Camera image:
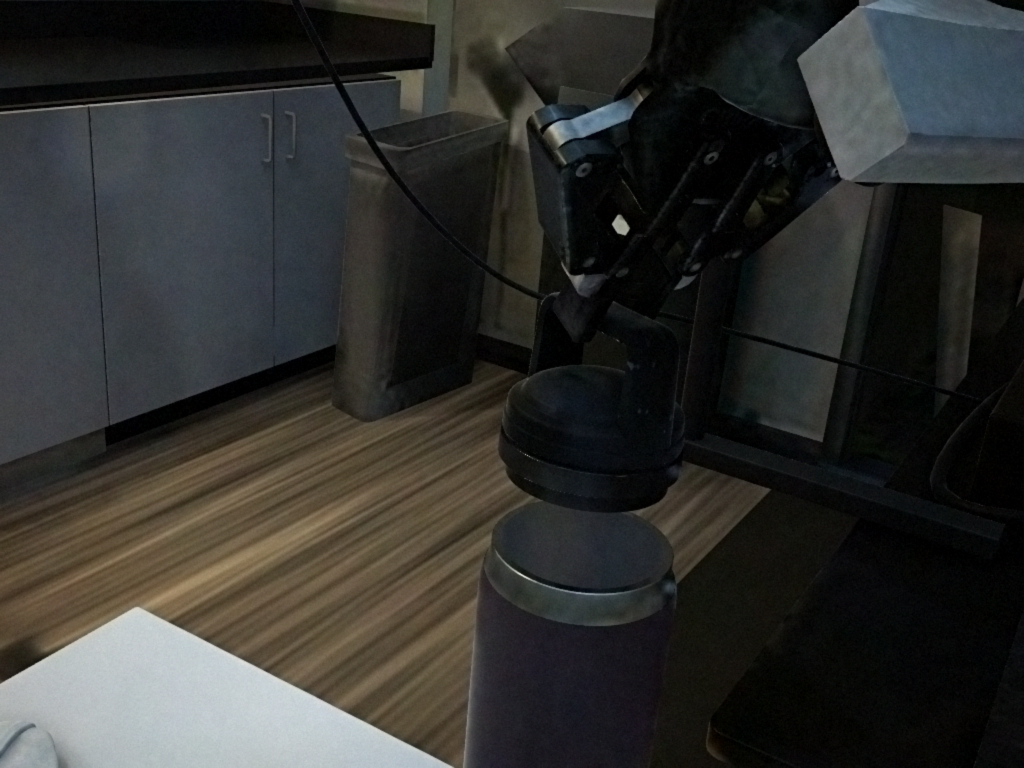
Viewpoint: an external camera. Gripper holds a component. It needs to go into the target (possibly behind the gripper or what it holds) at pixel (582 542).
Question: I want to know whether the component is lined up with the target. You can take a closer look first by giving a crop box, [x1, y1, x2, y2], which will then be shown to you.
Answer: [350, 220, 760, 630]
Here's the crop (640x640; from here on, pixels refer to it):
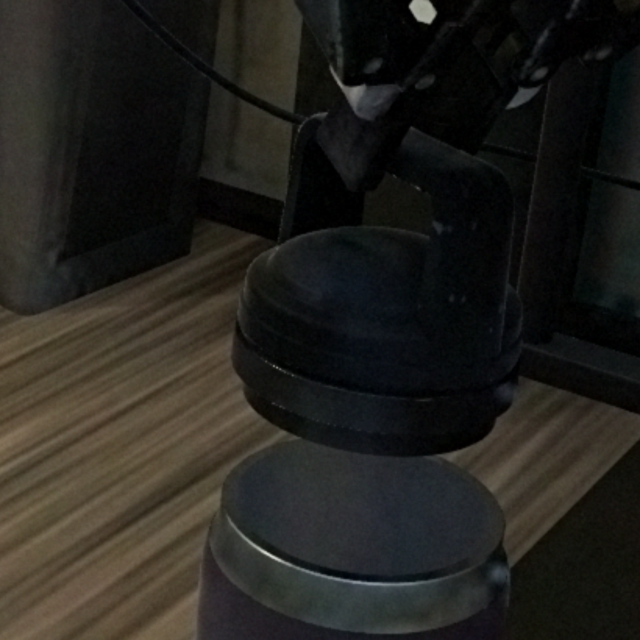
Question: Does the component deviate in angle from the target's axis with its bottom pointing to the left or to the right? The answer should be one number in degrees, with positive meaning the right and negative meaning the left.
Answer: -1
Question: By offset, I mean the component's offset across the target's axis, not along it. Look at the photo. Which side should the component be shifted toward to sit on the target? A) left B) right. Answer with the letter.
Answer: B
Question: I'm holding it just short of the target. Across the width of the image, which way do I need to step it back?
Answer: To the right.
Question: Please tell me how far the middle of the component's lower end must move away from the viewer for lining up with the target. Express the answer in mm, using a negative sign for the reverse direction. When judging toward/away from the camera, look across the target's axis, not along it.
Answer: -8.7
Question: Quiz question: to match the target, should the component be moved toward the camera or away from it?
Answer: Toward it
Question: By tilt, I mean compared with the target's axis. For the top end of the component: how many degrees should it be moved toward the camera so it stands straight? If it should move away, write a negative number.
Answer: +2°
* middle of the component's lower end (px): (369, 397)
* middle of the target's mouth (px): (363, 503)
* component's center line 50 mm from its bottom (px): (393, 224)
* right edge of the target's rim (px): (492, 521)
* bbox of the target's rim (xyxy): [235, 442, 490, 575]
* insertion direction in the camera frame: [-0.08, 0.92, 0.38]
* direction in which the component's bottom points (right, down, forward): [-0.10, 0.93, 0.34]
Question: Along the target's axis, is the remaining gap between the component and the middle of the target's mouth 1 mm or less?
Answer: no
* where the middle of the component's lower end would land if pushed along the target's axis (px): (358, 487)
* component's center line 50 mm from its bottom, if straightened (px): (389, 226)
